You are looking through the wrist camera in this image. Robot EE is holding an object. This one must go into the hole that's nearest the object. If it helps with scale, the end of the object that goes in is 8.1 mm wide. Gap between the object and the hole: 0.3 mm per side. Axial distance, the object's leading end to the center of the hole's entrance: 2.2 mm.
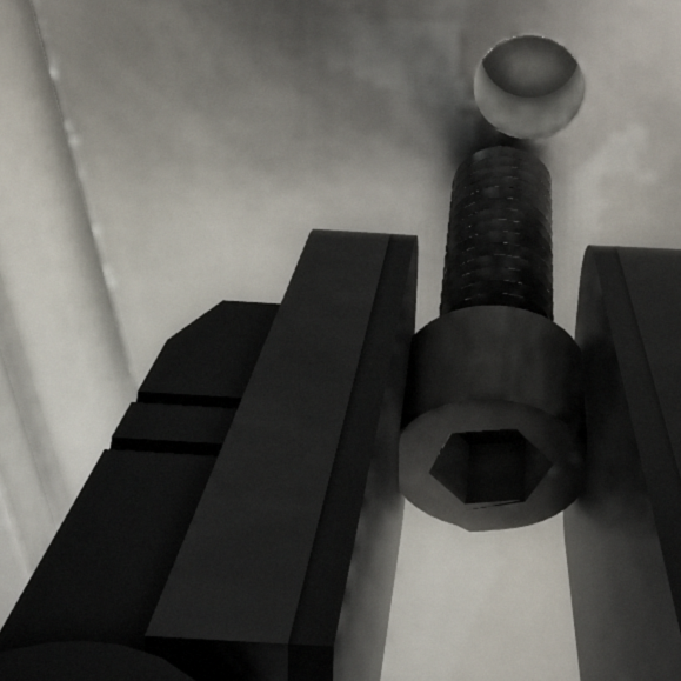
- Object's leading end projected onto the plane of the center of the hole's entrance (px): x=502, y=172
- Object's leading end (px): x=501, y=184
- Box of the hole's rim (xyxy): [474, 37, 582, 137]
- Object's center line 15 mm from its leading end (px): x=496, y=314
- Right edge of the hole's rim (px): x=583, y=91
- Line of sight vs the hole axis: 21°
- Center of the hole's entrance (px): x=528, y=88
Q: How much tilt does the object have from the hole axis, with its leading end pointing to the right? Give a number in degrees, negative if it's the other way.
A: -1
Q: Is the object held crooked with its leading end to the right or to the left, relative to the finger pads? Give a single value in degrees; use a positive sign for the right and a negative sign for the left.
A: 1
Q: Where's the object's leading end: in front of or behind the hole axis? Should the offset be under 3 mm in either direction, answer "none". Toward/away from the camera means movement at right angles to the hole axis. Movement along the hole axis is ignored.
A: Behind
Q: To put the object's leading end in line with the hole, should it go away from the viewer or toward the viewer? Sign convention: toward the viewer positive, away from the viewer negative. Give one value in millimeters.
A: 7.8
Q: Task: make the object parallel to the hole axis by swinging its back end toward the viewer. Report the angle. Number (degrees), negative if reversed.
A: 12
